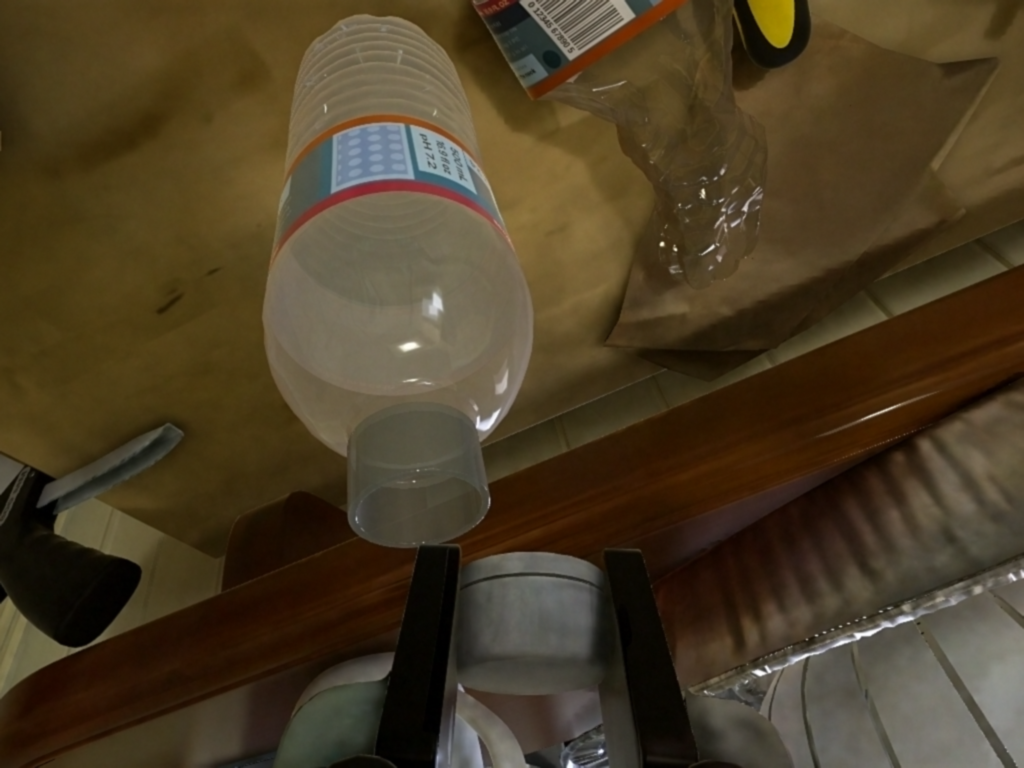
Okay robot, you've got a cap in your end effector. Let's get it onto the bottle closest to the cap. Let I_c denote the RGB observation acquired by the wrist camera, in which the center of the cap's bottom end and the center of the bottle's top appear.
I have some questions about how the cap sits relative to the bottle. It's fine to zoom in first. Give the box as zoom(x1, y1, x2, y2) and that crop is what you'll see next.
zoom(170, 238, 700, 768)
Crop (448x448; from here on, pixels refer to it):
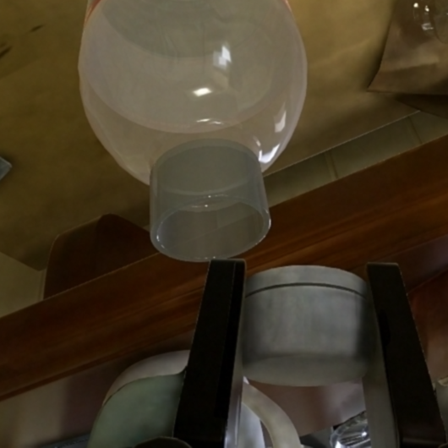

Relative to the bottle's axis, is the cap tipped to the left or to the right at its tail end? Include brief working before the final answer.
Leading end at [303, 290]
10 mm back along its center line: [304, 342]
If it were straight, that would be at [313, 339]
The difference has a component of 9.6 px to the left
At about 5.21 px/mm, that's 9.6 / 5.21 = 1.8 mm
Its tail end leans asin(1.8 / 10) = 10° that way, so its leading end points to the right
Answer: Left

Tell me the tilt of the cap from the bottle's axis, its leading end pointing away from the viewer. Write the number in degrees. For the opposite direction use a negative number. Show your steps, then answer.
If it were straight, the cap would be seen about 65° from end-on
It's seen about 69° from end-on
Its tail end leans 69 - 65 = 4° away from the viewer, so its leading end points toward the viewer
Answer: -4

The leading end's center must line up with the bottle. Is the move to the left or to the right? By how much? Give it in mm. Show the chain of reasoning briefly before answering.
Leading end at [303, 290], bottle at [212, 232]
Gap along the axis ≈ 15.6 mm
Pushed straight on, it lands at [289, 226]
Its miss has a component of 76.9 px to the right
Scale that way ≈ 4.55 px/mm
Offset = 76.9 / 4.55 = 16.9 mm
Answer: Left, 16.9 mm

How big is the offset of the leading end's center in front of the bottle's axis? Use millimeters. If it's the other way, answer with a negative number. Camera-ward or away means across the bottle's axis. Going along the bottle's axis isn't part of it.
-3.1

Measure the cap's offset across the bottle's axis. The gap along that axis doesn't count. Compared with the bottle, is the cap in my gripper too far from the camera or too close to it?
It's too far from the camera.

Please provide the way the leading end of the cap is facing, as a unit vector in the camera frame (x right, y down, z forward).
[0.00, -0.77, 0.63]

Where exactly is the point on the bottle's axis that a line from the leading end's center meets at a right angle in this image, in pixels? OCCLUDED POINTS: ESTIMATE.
[218, 300]
